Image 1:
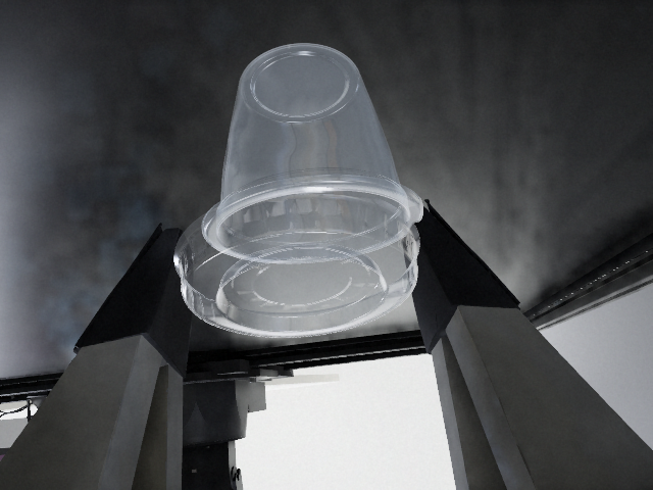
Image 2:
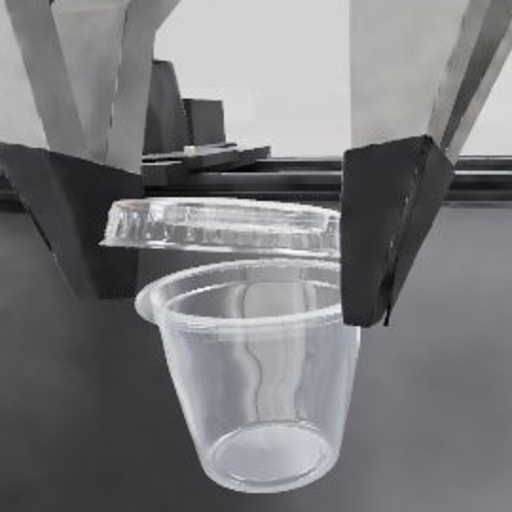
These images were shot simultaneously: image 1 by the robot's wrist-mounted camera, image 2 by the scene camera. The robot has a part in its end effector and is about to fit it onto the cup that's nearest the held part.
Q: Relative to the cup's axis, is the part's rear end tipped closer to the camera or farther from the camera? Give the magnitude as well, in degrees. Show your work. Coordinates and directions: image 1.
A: If it were straight, the part would be seen about 74° from end-on
It's seen about 60° from end-on
Its rear end leans 74 - 60 = 14° closer to the camera, so its leading end points farther from the camera
So: 14° closer

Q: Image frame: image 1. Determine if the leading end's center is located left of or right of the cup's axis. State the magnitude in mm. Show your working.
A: Leading end at [299, 263], cup at [314, 233]
Gap along the axis ≈ 5.9 mm
Pushed straight on, it lands at [297, 235]
Its miss has a component of 17.1 px left
Scale that way ≈ 5.0 px/mm
Offset = 17.1 / 5.0 = 3.4 mm
So: 3.4 mm left
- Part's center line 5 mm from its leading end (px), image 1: [301, 286]
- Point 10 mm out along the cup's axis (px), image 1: [319, 281]
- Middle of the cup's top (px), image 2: [260, 284]
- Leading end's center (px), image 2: [240, 252]
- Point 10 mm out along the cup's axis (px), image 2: [256, 230]
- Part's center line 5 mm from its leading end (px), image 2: [241, 224]
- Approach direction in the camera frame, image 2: [0.02, 0.95, 0.31]
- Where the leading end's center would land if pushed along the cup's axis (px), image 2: [242, 283]

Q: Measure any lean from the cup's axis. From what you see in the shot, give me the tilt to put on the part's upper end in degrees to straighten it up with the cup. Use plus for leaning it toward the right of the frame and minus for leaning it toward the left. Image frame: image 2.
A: -6°

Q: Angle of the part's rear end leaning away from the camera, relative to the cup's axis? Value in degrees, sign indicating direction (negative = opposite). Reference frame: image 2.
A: 12

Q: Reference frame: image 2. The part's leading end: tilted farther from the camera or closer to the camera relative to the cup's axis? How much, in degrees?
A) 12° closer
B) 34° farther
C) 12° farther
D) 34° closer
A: A

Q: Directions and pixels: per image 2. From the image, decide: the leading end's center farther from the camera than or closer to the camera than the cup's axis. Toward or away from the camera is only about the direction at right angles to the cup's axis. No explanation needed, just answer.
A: Farther

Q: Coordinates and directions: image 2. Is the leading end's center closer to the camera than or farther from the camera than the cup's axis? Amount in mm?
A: 1.4 mm farther
